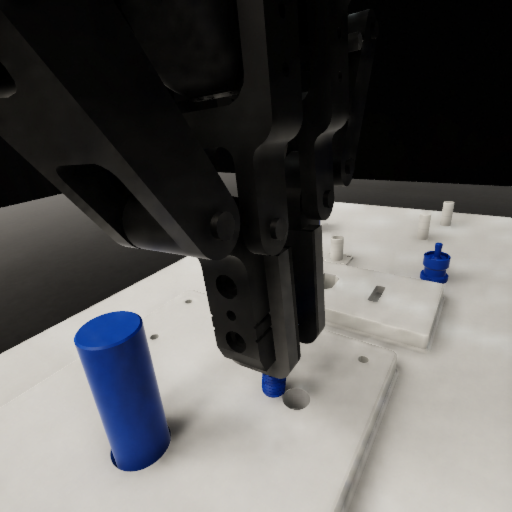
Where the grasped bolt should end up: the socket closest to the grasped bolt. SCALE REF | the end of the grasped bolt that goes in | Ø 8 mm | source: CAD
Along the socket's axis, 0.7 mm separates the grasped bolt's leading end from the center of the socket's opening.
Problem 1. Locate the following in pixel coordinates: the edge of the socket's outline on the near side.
(297, 409)
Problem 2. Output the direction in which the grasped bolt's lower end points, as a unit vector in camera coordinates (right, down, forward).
[-0.02, 0.89, 0.45]
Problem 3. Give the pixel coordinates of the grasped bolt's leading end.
(273, 388)
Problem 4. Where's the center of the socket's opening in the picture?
(296, 398)
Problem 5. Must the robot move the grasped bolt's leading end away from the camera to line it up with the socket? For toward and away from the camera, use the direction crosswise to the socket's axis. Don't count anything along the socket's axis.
no
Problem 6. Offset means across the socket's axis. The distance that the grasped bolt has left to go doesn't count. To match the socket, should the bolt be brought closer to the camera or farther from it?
Closer
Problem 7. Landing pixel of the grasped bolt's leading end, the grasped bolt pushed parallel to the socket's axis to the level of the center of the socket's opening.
(273, 389)
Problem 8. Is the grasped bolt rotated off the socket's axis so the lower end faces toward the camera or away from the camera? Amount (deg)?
away, 3°
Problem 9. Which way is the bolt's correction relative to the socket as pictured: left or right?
Right
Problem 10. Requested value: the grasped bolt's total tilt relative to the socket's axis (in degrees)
6°
